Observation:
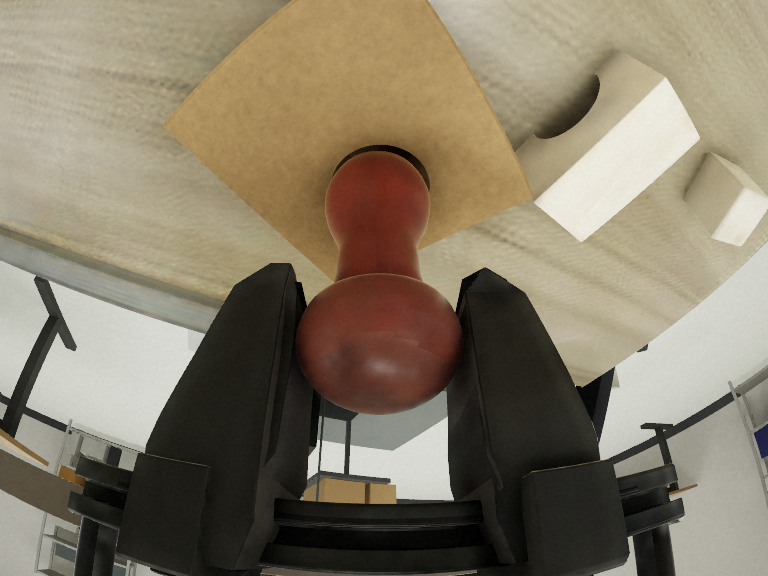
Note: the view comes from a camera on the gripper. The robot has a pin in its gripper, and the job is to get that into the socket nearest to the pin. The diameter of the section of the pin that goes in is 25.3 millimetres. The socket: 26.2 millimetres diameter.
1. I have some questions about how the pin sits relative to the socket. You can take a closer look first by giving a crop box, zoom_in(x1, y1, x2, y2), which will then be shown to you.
zoom_in(200, 50, 610, 460)
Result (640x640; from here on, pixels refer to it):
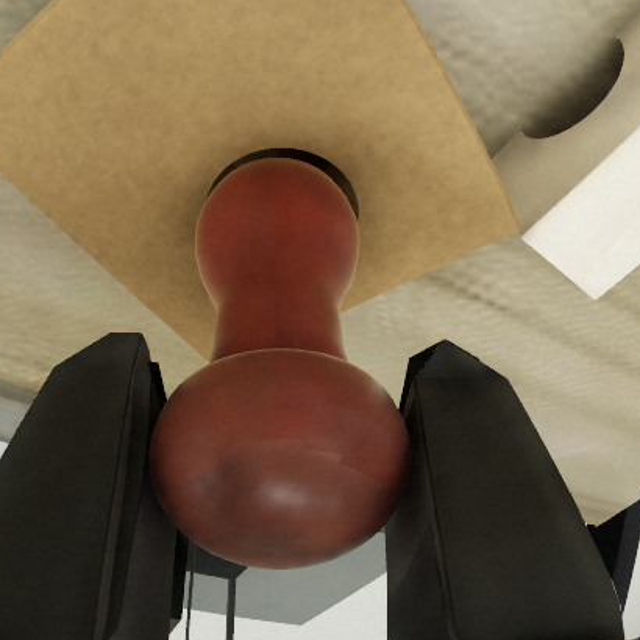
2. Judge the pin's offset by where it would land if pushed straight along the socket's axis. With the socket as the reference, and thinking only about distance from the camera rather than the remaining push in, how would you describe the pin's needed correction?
Further from the camera
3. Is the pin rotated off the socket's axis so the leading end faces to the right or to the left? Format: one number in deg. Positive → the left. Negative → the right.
1
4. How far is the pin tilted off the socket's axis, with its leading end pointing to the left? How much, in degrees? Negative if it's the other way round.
1
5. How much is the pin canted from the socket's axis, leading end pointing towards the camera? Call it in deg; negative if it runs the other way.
-1
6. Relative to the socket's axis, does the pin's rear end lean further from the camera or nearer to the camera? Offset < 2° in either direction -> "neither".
neither
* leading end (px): (276, 217)
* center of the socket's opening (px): (281, 216)
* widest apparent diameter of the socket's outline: 154 px
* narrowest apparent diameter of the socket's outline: 127 px
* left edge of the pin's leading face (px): (205, 218)
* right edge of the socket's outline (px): (358, 218)
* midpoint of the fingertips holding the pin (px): (280, 392)
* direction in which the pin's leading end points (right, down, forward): [-0.02, -0.74, 0.67]
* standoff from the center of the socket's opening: 3 mm
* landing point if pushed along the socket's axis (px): (277, 207)
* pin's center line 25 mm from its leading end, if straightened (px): (274, 322)
